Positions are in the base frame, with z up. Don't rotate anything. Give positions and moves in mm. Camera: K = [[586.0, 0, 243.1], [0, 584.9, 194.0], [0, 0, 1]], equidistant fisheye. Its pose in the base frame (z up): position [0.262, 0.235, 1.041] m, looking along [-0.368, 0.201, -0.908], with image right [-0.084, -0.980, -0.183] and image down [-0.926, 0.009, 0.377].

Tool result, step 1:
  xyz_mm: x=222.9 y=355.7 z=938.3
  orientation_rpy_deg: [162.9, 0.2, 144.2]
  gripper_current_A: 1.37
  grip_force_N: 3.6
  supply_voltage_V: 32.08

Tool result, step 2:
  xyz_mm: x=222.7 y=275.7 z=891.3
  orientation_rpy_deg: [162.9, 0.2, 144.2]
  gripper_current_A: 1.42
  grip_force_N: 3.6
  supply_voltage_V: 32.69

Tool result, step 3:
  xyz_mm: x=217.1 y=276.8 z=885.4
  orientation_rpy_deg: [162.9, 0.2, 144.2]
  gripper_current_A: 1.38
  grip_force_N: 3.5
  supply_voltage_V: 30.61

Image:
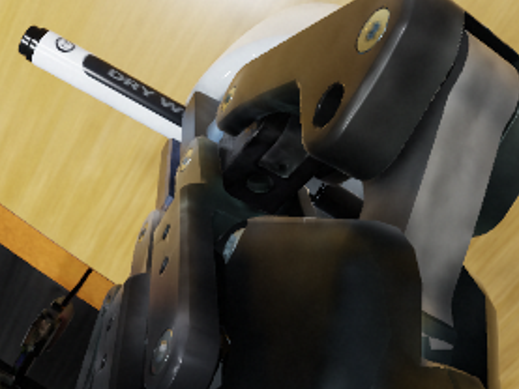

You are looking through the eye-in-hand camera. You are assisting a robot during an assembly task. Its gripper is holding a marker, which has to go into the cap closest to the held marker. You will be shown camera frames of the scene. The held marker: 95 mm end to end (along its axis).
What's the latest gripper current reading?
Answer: 1.38 A
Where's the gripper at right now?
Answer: x=217.1 y=276.8 z=885.4
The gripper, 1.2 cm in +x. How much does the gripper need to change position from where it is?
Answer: x=12.0 y=0.0 z=0.0
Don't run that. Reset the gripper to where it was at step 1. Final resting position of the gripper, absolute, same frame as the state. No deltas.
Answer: x=222.9 y=355.7 z=938.3
